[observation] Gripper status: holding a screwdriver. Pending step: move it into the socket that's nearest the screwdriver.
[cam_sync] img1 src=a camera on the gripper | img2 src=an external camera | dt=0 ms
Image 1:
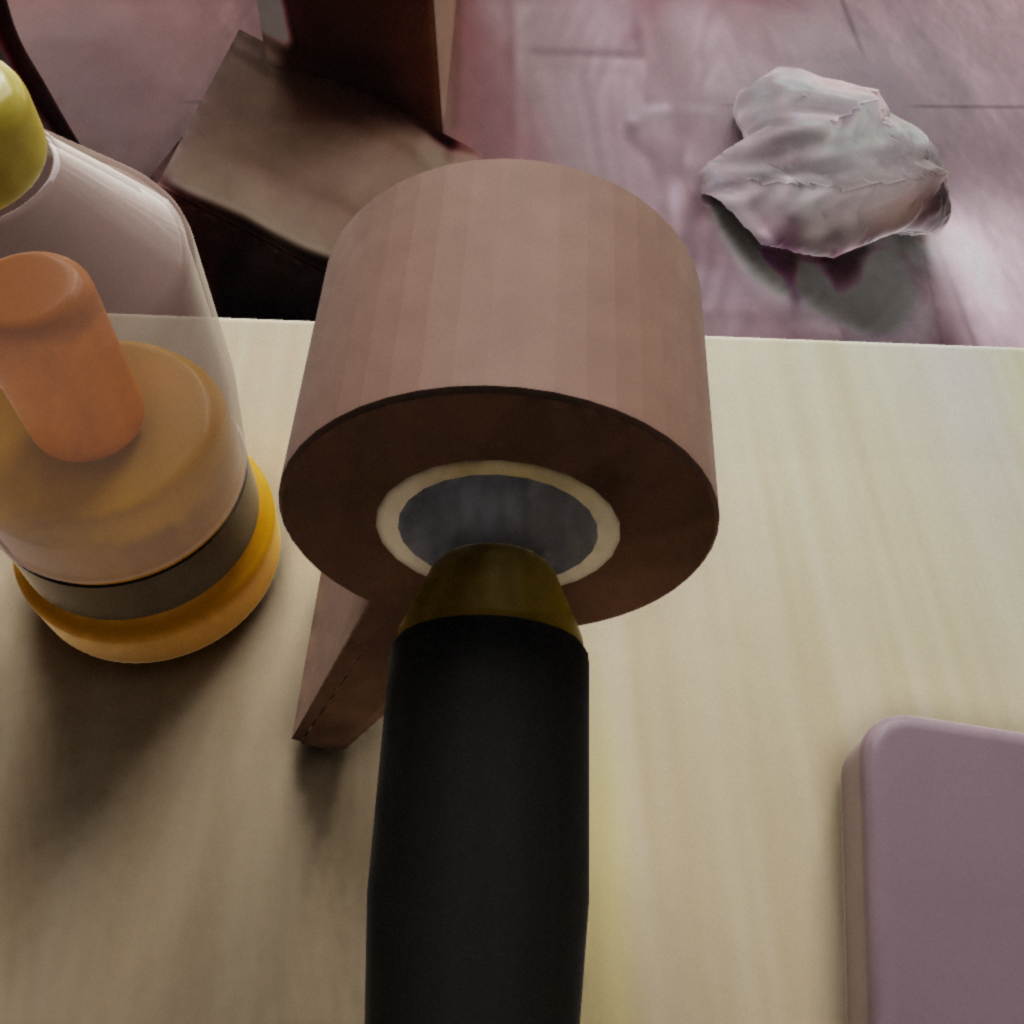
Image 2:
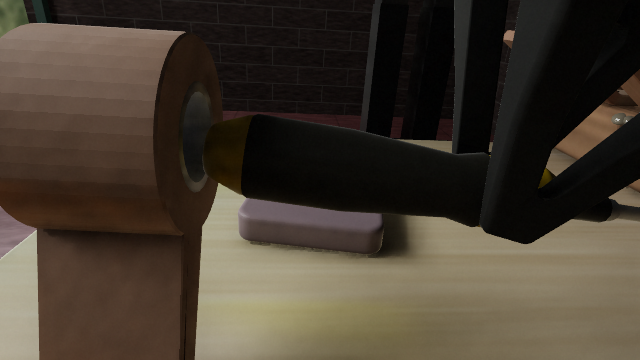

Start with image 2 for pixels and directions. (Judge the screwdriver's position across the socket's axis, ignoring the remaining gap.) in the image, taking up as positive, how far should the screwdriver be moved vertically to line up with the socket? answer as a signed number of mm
+3 mm
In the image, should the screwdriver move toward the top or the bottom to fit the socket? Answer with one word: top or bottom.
top
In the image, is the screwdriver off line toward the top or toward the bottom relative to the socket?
Toward the bottom
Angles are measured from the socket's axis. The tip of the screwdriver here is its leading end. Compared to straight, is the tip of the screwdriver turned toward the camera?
Yes
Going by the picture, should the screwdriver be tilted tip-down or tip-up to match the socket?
tip-down
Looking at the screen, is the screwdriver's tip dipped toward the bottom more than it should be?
No
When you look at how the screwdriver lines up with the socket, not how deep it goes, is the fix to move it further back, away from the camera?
No
